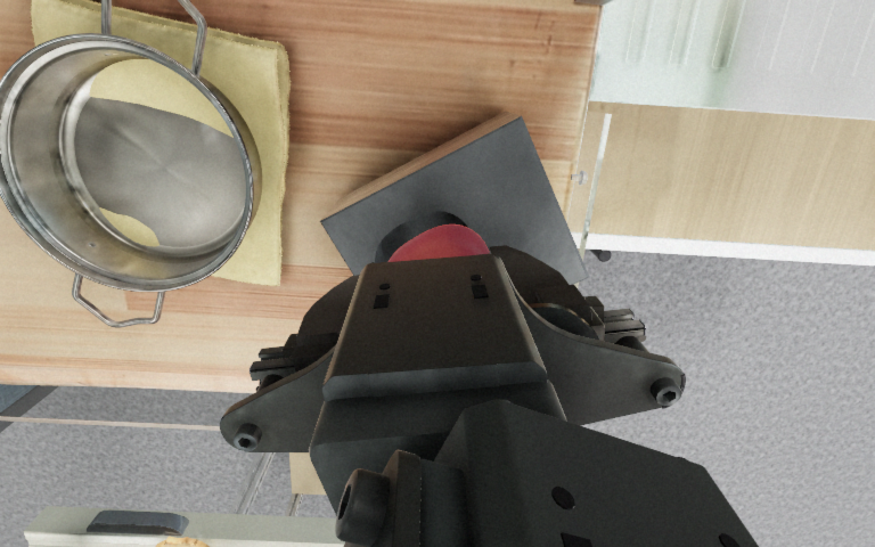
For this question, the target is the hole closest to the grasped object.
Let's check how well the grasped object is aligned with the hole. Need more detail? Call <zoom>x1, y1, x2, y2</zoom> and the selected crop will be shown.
<zoom>290, 110, 560, 380</zoom>
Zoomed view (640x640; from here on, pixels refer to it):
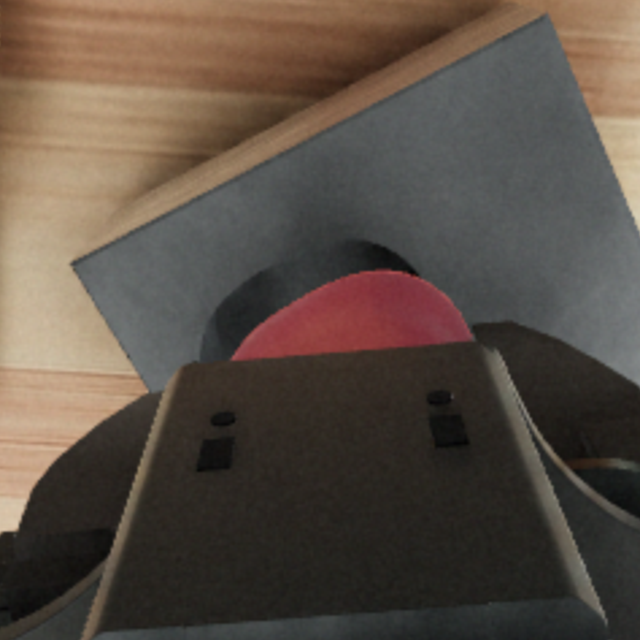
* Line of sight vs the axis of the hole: 20 deg
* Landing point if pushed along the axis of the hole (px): [356, 360]
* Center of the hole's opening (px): [328, 360]

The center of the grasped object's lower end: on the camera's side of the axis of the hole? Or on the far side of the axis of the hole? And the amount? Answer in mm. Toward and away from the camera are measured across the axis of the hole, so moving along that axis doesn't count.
Camera's side, 0.1 mm
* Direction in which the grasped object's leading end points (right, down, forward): [-0.01, -0.37, 0.93]
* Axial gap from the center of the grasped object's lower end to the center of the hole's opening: 17.6 mm
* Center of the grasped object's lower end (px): [358, 398]
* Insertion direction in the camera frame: [-0.01, -0.37, 0.93]
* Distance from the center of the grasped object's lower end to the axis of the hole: 5.0 mm
